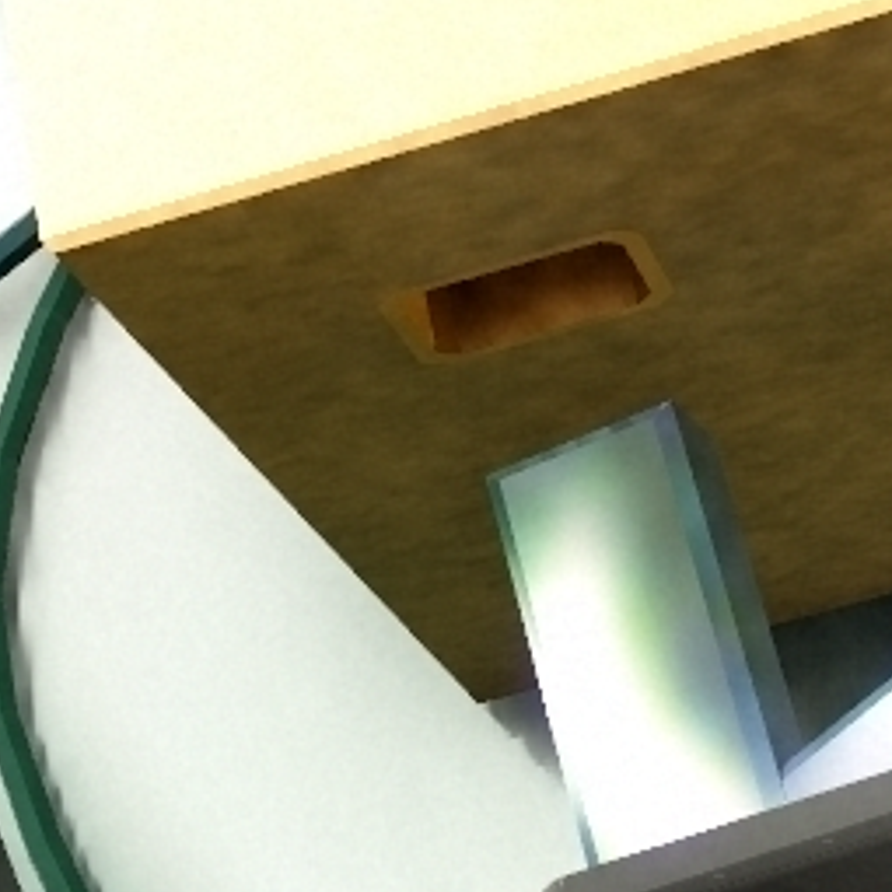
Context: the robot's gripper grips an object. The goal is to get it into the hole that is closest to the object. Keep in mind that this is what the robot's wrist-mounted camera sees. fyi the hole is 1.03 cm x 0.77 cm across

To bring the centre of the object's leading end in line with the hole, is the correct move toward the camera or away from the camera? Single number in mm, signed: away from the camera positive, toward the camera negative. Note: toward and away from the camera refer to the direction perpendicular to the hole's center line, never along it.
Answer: -1
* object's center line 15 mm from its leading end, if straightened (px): [669, 772]
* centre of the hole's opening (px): [528, 299]
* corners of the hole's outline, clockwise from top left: [396, 299], [618, 236], [656, 299], [442, 360]
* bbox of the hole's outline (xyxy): [396, 236, 656, 360]

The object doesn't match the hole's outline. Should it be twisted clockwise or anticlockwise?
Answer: clockwise
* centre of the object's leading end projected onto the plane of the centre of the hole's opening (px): [566, 296]

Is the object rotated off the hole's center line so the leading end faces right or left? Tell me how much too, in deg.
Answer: 0.0°
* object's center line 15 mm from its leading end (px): [669, 770]
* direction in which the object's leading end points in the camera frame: [-0.19, -0.88, 0.44]
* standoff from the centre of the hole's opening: 8 mm
